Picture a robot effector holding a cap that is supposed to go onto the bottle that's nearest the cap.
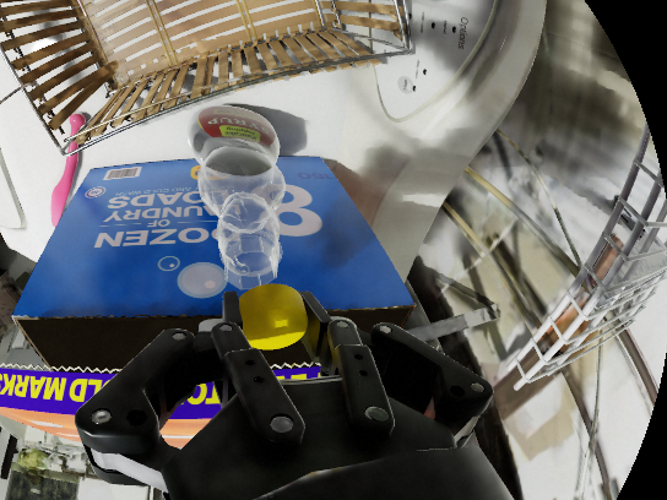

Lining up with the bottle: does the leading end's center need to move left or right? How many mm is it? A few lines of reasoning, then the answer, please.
Leading end at (269, 307), bottle at (251, 271)
Gap along the axis ≈ 19.9 mm
Pushed straight on, it lands at (264, 279)
Its miss has a component of 11.6 px right
Scale that way ≈ 1.83 px/mm
Offset = 11.6 / 1.83 = 6.3 mm
So: Left, 6.3 mm

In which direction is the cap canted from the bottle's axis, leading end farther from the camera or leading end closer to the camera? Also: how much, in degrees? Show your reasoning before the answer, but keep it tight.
If it were straight, the cap would be seen about 50° from end-on
It's seen about 50° from end-on
Its tail end leans 50 - 50 = 0°
So: 0°

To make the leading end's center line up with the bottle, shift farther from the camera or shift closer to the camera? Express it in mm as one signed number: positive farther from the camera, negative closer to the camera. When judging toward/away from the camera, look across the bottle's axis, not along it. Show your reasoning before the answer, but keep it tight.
Leading end at (269, 307), bottle at (251, 271)
Gap along the axis ≈ 19.9 mm
Pushed straight on, it lands at (264, 279)
Its miss has a component of 10.6 px farther from the camera
Scale that way ≈ 1.31 px/mm
Offset = 10.6 / 1.31 = 8.1 mm
So: -8.1

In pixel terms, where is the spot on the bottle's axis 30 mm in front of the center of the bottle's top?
(257, 314)

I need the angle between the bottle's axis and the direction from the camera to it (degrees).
44°

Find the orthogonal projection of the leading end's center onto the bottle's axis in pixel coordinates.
(255, 298)

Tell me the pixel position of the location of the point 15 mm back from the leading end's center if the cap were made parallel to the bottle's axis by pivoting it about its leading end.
(272, 331)
